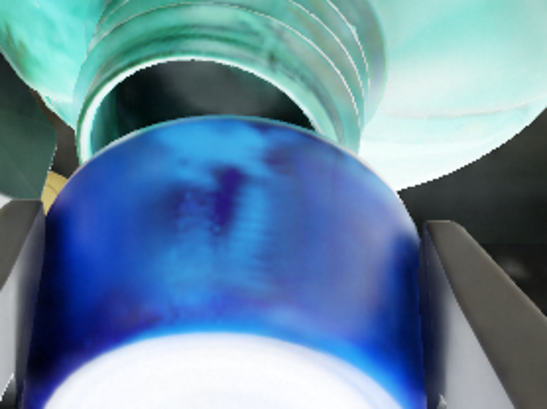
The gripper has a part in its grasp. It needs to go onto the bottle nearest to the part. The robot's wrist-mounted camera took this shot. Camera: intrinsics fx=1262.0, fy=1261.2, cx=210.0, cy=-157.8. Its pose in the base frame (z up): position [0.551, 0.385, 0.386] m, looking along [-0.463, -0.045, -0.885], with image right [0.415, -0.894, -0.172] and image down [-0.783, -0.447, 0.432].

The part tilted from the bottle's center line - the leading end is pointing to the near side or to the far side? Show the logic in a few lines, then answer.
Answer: If it were straight, the part would be seen about 45° from end-on
It's seen about 48° from end-on
Its rear end leans 48 - 45 = 3° to the far side, so its leading end points to the near side
Final answer: Near side

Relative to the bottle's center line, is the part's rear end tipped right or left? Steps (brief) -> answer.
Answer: Leading end at (229, 255)
10 mm back along its center line: (226, 346)
If it were straight, that would be at (211, 340)
The difference has a component of 16.3 px right
At about 11.83 px/mm, that's 16.3 / 11.83 = 1.4 mm
Its rear end leans asin(1.4 / 10) = 8° that way, so its leading end points left
Final answer: Right

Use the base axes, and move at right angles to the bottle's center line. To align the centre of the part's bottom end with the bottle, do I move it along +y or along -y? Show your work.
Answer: Move right ≈ -4.4 mm, along [0.25, -0.97, 0.00]
Move to the far side ≈ 0.6 mm, along [-0.97, -0.25, 0.00]
y: -4.4 × -0.97 + 0.6 × -0.25 = 4.1 mm
Final answer: +y

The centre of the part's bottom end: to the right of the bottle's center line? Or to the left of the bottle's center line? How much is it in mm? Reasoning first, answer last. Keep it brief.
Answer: Leading end at (229, 255), bottle at (204, 162)
Gap along the axis ≈ 12.0 mm
Pushed straight on, it lands at (248, 168)
Its miss has a component of 44.3 px right
Scale that way ≈ 9.97 px/mm
Offset = 44.3 / 9.97 = 4.4 mm
Final answer: 4.4 mm right

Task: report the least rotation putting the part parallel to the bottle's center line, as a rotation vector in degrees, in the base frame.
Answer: [-8, 0, 0]

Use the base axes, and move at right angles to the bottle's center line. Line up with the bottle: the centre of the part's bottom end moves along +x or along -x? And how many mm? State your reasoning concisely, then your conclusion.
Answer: Move right ≈ -4.4 mm, along [0.25, -0.97, 0.00]
Move to the far side ≈ 0.6 mm, along [-0.97, -0.25, 0.00]
x: -4.4 × 0.25 + 0.6 × -0.97 = -1.7 mm
Final answer: 1.7 mm -x

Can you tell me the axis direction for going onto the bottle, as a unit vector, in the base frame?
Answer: [0.00, 0.00, -1.00]

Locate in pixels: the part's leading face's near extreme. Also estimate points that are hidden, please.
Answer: (267, 114)

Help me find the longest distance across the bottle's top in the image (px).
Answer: 271

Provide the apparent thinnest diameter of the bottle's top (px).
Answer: 207

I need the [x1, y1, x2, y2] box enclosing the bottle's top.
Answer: [73, 49, 340, 265]

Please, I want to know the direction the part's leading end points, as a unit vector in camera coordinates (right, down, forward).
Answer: [0.04, -0.50, 0.87]

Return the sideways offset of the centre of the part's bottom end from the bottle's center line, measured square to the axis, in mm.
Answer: 4.5
